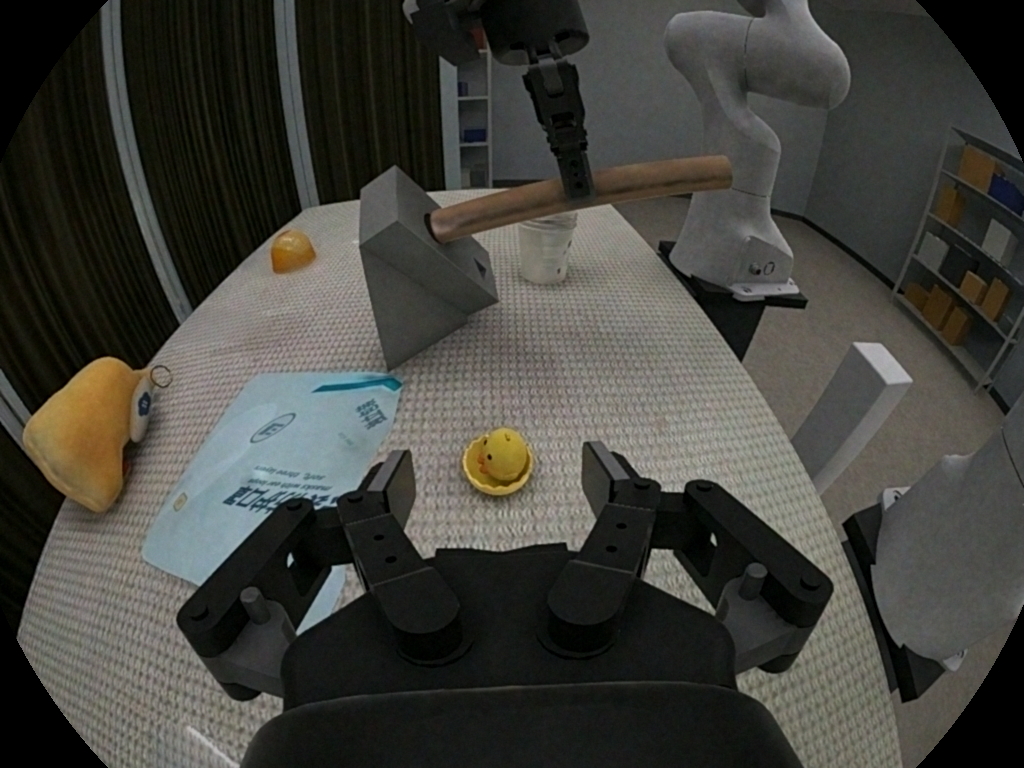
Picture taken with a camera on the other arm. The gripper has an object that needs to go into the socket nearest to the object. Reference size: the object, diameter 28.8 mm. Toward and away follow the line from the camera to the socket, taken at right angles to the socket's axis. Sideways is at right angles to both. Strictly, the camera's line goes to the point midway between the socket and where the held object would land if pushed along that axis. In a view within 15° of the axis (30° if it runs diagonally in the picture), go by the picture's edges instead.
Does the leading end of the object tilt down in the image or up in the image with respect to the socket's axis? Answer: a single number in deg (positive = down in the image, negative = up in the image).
-12

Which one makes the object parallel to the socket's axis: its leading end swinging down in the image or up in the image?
down

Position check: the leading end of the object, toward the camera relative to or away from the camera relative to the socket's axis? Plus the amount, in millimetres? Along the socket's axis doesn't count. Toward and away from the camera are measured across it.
Hard to tell from this view: probably between 2.0 mm toward and 8.0 mm away. A closer look or another angle would help.

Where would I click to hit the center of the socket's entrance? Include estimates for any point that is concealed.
[434, 228]

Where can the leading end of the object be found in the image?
[437, 227]

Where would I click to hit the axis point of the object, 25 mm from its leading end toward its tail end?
[464, 219]

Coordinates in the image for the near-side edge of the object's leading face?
[431, 230]

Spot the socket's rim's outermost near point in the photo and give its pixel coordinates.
[428, 232]

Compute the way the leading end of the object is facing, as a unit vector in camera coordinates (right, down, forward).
[-0.95, 0.14, 0.26]

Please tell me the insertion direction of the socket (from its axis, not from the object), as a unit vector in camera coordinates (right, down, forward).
[-0.88, 0.31, 0.36]

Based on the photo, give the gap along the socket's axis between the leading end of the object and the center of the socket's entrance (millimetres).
2.9

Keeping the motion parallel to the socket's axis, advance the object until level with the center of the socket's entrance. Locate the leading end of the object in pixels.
[434, 228]
